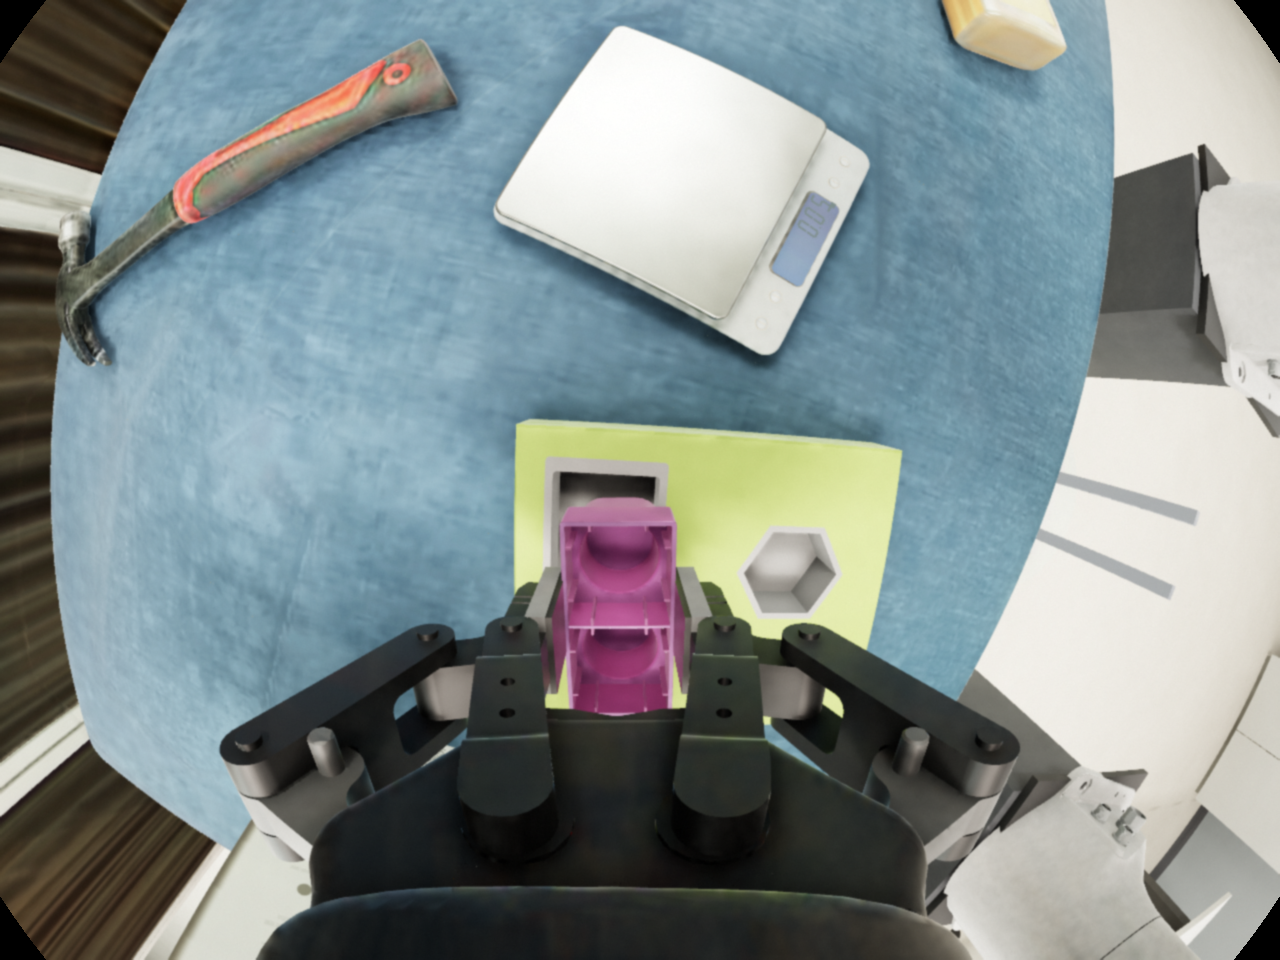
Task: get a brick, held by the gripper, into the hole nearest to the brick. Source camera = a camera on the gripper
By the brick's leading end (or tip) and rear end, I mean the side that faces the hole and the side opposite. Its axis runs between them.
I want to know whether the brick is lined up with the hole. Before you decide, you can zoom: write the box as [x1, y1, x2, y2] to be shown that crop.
[450, 400, 750, 700]
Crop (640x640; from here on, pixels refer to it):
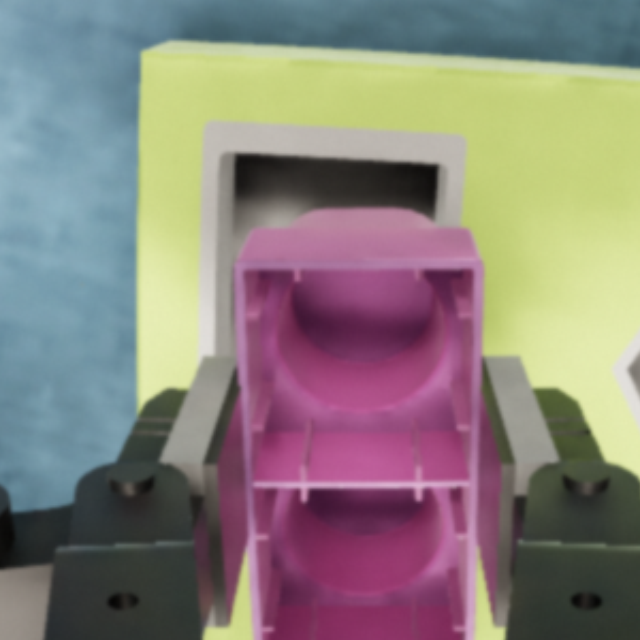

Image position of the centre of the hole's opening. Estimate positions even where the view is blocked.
[323, 356]

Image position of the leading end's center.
[363, 384]

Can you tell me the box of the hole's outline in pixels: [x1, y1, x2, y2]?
[213, 151, 448, 537]

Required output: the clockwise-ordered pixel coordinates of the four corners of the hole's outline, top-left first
[219, 151], [448, 164], [420, 537], [213, 525]

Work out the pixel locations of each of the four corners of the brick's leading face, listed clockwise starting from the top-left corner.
[274, 207], [450, 207], [446, 541], [285, 541]

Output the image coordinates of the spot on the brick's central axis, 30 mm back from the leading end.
[361, 461]

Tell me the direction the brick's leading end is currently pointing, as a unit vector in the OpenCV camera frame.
[-0.03, -0.17, 0.98]

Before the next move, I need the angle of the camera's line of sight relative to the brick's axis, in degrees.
21 degrees

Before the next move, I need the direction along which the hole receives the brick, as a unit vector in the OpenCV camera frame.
[-0.03, -0.18, 0.98]

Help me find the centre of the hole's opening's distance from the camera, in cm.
19.1 cm

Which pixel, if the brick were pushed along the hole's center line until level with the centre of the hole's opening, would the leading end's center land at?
[364, 369]

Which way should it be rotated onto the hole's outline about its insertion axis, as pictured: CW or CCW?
CW

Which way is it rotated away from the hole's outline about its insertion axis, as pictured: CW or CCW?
CCW

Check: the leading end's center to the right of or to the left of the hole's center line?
right

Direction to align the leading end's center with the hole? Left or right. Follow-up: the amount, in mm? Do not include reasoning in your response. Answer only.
left, 7.0 mm

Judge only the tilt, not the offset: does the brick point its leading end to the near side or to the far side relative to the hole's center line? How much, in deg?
0 degrees

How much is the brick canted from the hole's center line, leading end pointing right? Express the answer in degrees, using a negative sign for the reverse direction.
0

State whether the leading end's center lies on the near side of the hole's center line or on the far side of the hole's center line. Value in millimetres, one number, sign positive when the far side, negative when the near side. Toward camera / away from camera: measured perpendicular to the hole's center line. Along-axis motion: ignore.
1.8

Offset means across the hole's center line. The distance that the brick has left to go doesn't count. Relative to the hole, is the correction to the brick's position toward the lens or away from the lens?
Toward the lens
